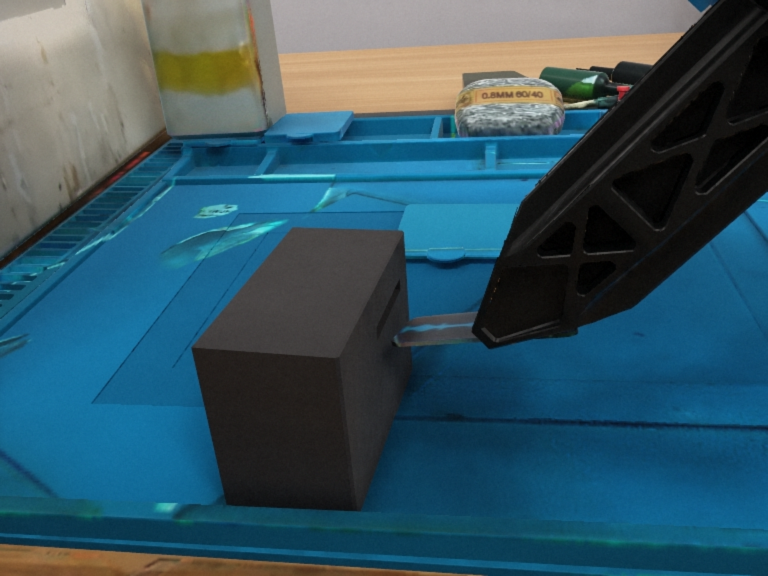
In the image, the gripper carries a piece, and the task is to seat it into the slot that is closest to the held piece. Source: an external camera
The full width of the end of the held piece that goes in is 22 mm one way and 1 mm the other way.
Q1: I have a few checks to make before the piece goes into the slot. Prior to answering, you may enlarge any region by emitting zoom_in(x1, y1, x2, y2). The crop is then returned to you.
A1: zoom_in(320, 280, 520, 480)
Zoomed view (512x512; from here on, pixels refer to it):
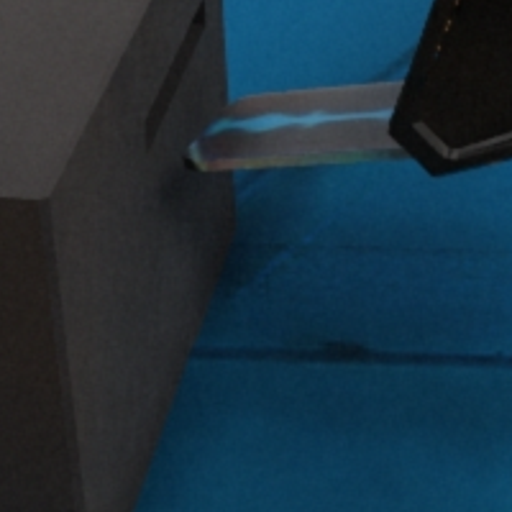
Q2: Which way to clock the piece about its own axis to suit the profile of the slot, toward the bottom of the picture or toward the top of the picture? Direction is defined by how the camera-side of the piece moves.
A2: Down
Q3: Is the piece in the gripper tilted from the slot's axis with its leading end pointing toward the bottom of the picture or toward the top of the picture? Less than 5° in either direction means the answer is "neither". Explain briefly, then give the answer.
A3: Leading end at (205, 131)
10 mm back along its center line: (311, 124)
If it were straight, that would be at (314, 138)
The difference has a component of 14.2 px toward the top of the picture
At about 11.12 px/mm, that's 14.2 / 11.12 = 1.3 mm
Its rear end leans asin(1.3 / 10) = 7° that way, so its leading end points toward the bottom of the picture
Final answer: Down
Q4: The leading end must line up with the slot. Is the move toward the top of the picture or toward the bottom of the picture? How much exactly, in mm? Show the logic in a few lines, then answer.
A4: Leading end at (205, 131), slot at (176, 70)
Gap along the axis ≈ 3.1 mm
Pushed straight in, it lands at (173, 129)
Its miss has a component of 58.9 px toward the bottom of the picture
Scale that way ≈ 10.88 px/mm
Offset = 58.9 / 10.88 = 5.4 mm
Final answer: 5.4 mm up
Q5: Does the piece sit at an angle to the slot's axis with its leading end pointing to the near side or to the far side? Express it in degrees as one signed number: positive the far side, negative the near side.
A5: +6
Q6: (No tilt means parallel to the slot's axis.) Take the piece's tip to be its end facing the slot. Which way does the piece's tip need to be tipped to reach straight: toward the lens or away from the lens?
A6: Toward the lens, by 6°.
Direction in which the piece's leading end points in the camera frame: [-0.94, 0.09, 0.33]
